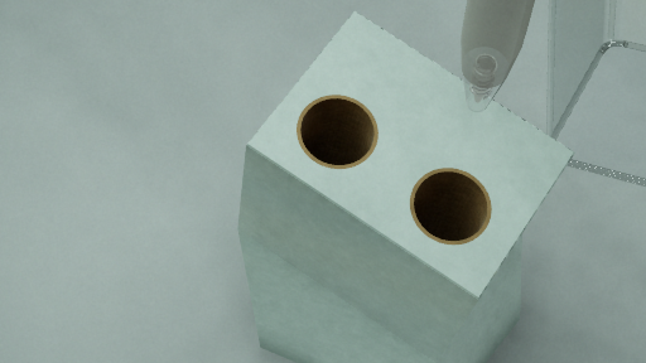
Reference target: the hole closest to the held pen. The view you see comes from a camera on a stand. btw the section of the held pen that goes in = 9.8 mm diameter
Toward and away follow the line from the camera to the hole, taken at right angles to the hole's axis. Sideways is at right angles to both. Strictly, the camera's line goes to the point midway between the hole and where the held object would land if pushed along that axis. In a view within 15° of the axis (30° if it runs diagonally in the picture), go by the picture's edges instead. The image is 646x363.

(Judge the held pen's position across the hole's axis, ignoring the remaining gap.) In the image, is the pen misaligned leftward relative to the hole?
Yes
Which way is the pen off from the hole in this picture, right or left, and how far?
Left, 3.7 mm
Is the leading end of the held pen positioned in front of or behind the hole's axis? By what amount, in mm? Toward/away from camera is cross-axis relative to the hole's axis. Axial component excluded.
Behind, 6.0 mm
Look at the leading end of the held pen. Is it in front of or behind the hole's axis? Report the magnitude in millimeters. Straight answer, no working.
Behind, 6.0 mm
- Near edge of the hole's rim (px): (436, 237)
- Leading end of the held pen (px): (476, 104)
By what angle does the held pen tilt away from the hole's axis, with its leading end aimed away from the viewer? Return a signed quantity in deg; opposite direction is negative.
-1
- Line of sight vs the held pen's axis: 30°
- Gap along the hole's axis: 29.0 mm
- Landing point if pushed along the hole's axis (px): (445, 171)
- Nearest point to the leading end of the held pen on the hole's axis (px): (482, 141)
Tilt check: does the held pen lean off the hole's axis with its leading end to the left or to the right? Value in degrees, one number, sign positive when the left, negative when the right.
-6
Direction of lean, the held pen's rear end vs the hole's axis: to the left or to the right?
Left
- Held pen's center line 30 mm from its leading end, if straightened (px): (517, 15)
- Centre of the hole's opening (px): (450, 205)
